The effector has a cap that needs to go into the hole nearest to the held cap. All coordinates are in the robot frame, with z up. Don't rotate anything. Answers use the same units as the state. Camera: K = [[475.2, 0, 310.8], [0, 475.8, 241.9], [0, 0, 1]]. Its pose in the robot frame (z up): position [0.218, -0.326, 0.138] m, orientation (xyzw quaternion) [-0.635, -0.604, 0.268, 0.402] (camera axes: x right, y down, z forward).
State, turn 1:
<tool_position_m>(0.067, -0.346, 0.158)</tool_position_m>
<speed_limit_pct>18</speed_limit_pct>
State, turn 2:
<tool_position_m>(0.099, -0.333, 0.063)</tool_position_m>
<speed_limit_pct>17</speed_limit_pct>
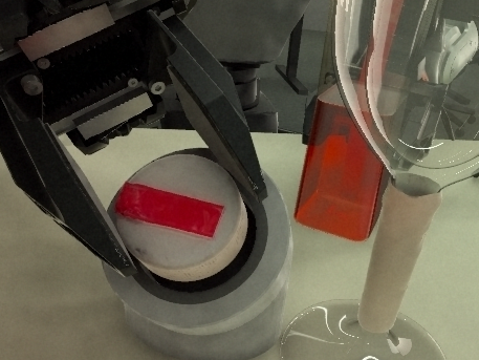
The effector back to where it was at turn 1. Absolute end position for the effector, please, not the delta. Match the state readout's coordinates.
(0.067, -0.346, 0.158)
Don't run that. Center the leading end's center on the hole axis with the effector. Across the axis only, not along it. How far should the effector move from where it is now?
(0.001, 0.001, -0.001)
